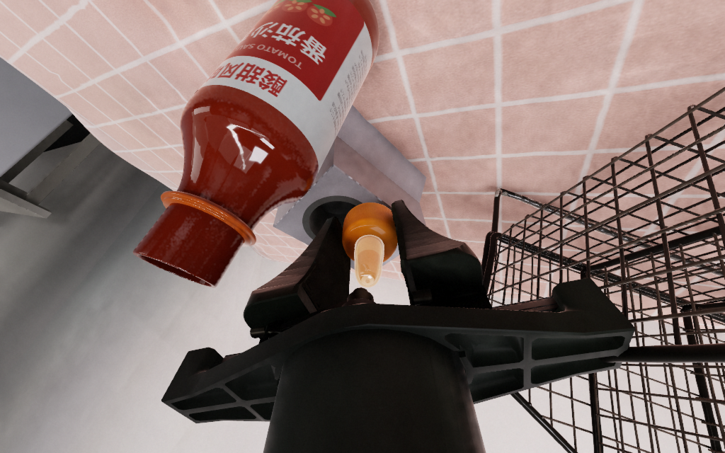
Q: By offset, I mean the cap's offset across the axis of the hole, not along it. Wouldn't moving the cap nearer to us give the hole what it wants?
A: No

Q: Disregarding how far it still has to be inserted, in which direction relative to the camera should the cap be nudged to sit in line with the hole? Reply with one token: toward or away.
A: away

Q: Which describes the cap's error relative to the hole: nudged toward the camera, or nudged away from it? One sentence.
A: It's nudged toward the camera.

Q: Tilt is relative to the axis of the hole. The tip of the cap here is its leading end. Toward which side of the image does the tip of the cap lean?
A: Right

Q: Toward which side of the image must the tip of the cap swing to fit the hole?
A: Left

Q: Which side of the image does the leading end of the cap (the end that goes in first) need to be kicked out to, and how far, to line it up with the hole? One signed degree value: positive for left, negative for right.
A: 4°

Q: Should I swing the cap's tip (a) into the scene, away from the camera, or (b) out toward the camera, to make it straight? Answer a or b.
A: b

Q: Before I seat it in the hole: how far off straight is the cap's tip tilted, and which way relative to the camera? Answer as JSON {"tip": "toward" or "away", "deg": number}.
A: {"tip": "away", "deg": 14}

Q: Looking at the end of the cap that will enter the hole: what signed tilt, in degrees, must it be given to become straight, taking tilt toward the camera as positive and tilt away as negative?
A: 14°

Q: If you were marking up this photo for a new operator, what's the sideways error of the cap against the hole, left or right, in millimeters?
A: Right, 19.7 mm
